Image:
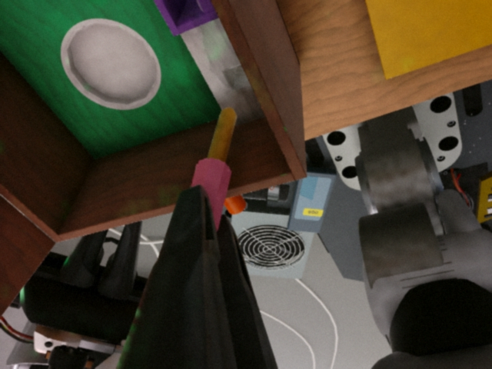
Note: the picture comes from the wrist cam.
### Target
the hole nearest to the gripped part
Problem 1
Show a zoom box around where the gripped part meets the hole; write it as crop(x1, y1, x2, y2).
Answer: crop(180, 40, 330, 190)
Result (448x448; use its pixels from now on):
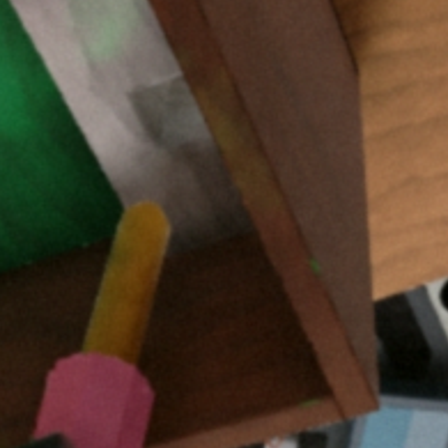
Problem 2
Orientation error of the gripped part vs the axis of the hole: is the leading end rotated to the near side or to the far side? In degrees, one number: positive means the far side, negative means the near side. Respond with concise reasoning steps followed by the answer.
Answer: Leading end at (149, 209)
30 mm back along its center line: (99, 392)
If it were straight, that would be at (123, 370)
The difference has a component of 27.0 px to the far side
At about 6.92 px/mm, that's 27.0 / 6.92 = 3.9 mm
Its rear end leans asin(3.9 / 30) = 7° that way, so its leading end points to the near side
So: -7
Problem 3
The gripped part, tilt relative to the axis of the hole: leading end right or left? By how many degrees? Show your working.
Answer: Leading end at (149, 209)
30 mm back along its center line: (99, 392)
If it were straight, that would be at (123, 370)
The difference has a component of 20.6 px left
At about 9.4 px/mm, that's 20.6 / 9.4 = 2.2 mm
Its rear end leans asin(2.2 / 30) = 4° that way, so its leading end points right
So: 4° right
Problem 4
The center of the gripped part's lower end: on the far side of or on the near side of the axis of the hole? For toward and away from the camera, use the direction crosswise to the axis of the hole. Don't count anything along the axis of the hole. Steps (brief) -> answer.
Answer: Leading end at (149, 209), hole at (174, 110)
Gap along the axis ≈ 7.8 mm
Pushed straight in, it lands at (154, 175)
Its miss has a component of 66.8 px to the far side
Scale that way ≈ 7.01 px/mm
Offset = 66.8 / 7.01 = 9.5 mm
So: Far side
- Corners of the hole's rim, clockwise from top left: (129, 93), (191, 70), (218, 127), (157, 149)
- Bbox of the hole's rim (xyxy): [129, 70, 218, 149]
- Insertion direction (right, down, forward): [0.06, -0.69, 0.72]
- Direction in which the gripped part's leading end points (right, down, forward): [0.15, -0.77, 0.62]
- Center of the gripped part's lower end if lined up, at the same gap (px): (169, 144)
